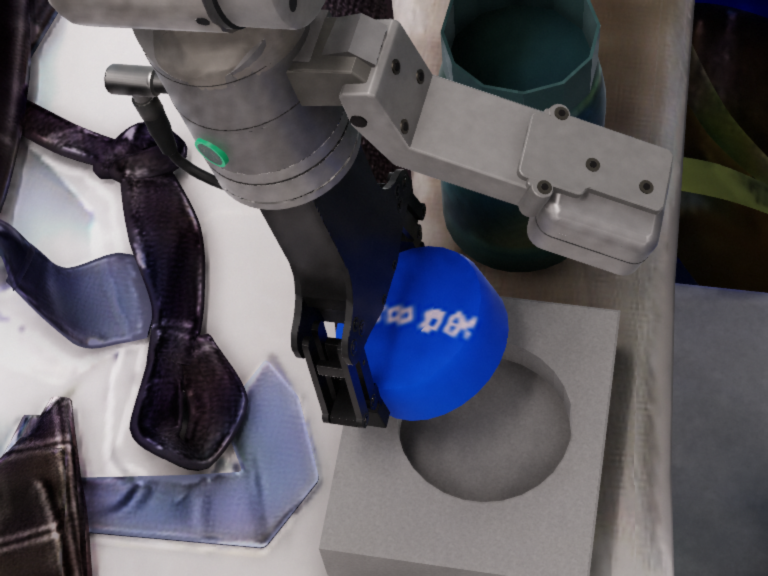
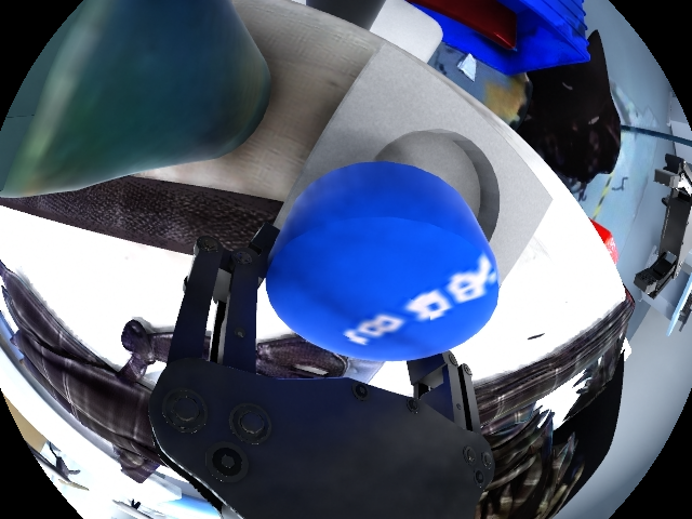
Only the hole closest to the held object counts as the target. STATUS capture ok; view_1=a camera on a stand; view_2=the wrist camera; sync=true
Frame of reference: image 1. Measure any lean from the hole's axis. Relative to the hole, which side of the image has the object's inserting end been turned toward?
Right
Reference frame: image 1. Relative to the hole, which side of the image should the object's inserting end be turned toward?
Left
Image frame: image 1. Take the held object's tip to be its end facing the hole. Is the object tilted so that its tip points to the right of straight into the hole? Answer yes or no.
yes
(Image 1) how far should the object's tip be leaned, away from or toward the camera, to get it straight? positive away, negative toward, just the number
+8°
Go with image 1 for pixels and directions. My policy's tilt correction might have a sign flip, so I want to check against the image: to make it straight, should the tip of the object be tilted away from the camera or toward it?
The tip should be tilted away from the camera.
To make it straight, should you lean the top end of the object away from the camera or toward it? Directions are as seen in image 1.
toward
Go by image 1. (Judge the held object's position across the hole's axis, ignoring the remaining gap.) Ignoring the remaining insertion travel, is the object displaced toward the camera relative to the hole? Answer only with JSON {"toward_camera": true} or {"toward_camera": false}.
{"toward_camera": false}
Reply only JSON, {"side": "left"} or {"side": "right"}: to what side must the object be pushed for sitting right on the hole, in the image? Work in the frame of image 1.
{"side": "right"}
